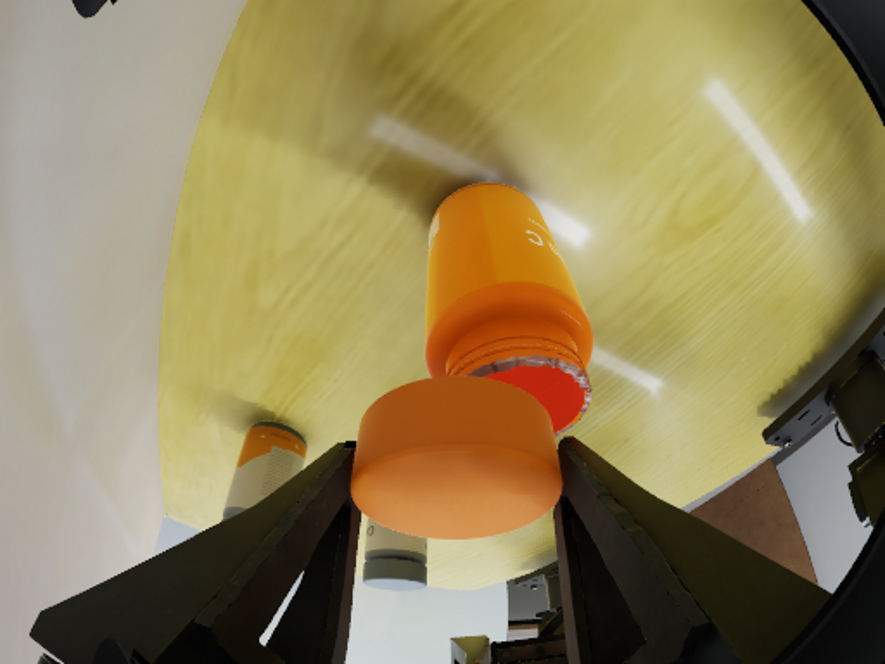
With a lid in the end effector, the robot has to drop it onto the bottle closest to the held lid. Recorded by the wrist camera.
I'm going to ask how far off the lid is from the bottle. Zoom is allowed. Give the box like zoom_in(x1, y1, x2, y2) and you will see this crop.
zoom_in(210, 164, 710, 664)
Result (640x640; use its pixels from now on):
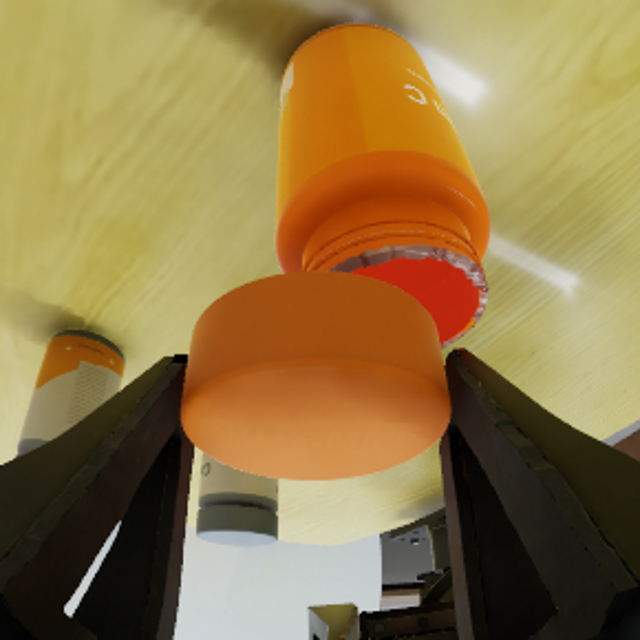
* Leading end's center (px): [314, 354]
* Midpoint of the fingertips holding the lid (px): [315, 380]
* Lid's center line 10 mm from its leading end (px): [315, 397]
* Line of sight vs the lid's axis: 55.6°
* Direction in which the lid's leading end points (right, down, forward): [0.01, -0.64, 0.77]
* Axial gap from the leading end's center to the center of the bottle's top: 7.3 mm
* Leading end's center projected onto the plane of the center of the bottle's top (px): [314, 325]

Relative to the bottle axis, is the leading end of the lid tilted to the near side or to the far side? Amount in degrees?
2.6° to the far side

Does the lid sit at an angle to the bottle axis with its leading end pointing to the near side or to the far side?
Far side
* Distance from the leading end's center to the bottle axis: 17.7 mm
